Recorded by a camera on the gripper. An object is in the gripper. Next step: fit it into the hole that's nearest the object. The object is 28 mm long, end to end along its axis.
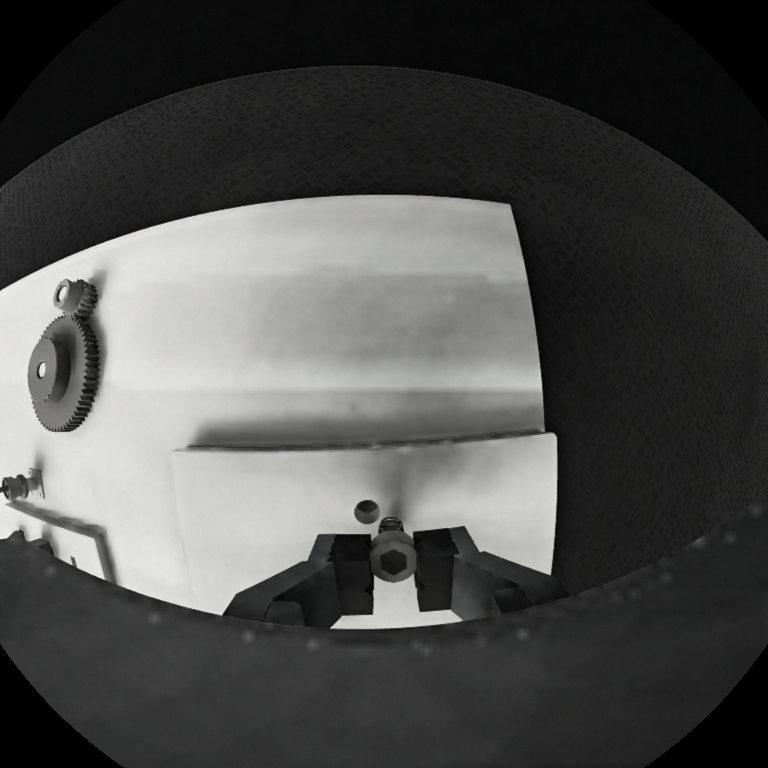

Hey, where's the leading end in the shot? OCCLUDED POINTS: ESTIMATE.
(390, 527)
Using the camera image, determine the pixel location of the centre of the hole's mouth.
(367, 512)
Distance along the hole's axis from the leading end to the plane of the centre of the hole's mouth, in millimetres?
4.3 mm
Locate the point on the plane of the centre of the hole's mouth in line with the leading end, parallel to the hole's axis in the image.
(389, 523)
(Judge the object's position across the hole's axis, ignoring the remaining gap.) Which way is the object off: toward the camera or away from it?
Away from the camera, 5.2 mm.
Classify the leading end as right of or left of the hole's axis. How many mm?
7.2 mm right
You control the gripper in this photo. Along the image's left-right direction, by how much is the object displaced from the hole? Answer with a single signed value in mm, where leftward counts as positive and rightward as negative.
-7.2 mm
